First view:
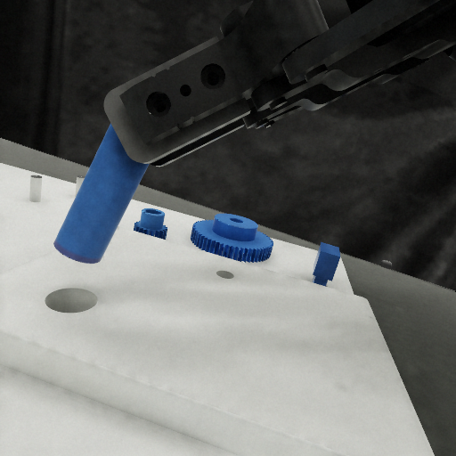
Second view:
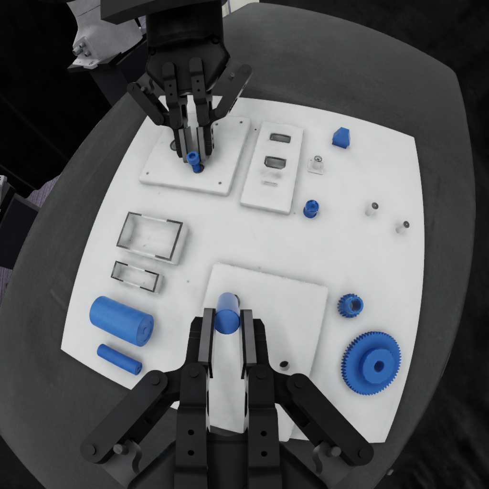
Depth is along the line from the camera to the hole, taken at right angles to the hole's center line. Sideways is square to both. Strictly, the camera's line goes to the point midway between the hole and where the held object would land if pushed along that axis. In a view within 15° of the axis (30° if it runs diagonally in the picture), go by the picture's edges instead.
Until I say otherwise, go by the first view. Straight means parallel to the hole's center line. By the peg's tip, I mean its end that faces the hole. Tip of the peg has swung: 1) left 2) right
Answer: 1
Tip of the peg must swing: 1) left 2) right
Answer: 2
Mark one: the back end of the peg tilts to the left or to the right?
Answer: right
